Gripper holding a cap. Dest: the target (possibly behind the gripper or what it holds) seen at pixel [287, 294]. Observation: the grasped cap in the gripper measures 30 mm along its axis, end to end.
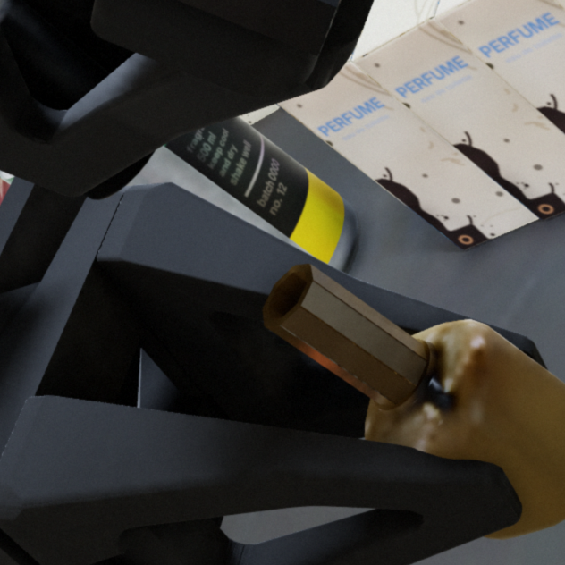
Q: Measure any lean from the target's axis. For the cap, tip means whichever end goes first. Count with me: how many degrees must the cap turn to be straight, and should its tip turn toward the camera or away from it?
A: 2 degrees, toward the camera.
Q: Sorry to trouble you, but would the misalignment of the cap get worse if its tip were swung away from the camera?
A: Yes
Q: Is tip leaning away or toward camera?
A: away
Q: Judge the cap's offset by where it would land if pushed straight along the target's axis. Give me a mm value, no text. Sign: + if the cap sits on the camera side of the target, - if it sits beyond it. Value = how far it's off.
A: -1.2
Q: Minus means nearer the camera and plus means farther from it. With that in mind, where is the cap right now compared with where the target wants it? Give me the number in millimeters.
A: +1.2 mm
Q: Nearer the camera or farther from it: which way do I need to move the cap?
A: Nearer the camera.
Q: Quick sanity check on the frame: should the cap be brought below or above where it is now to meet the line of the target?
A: Below
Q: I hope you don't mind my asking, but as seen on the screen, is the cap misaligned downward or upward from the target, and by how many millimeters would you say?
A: Upward, 2.7 mm
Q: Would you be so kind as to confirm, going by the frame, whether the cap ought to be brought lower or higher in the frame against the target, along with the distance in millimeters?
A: Lower, 2.7 mm
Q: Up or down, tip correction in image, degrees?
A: Up 3°
